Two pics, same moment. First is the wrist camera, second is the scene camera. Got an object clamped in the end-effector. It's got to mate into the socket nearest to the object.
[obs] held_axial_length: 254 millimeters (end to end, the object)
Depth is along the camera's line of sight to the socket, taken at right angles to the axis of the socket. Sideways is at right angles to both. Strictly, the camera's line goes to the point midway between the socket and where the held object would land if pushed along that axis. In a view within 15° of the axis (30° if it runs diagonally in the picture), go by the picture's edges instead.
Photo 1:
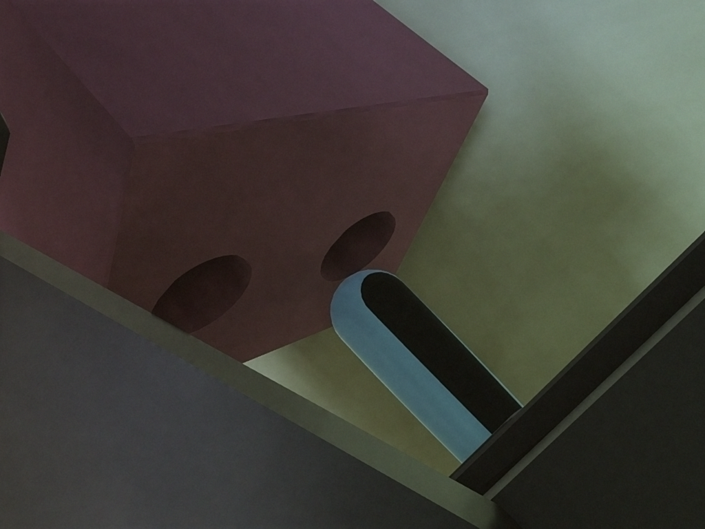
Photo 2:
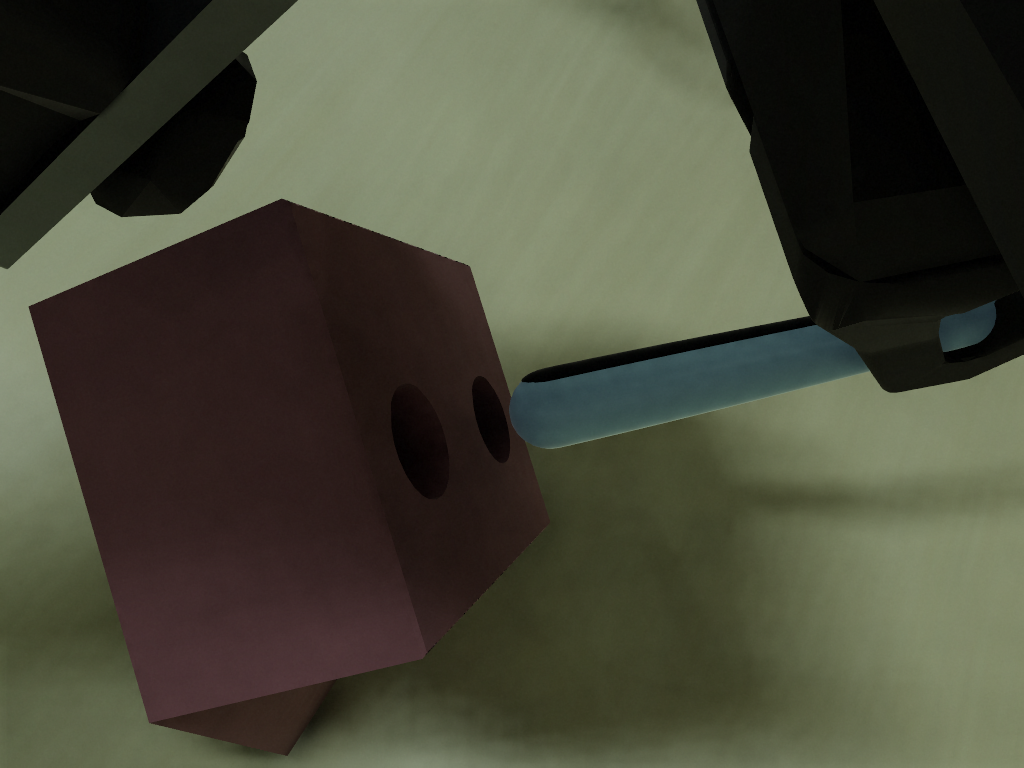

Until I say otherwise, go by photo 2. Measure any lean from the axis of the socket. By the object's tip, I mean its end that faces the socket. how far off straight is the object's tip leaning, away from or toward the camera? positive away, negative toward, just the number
-5.8°

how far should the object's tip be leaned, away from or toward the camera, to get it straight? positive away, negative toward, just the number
+5.8°

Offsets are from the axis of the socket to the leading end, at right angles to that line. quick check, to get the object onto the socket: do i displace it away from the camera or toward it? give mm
away from the camera, 8.3 mm

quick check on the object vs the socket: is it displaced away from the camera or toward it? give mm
toward the camera, 8.3 mm

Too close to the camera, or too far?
Too close.

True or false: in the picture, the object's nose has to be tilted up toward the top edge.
False

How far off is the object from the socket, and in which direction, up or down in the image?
0.7 mm down

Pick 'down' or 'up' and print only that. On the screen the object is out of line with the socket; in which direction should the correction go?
up
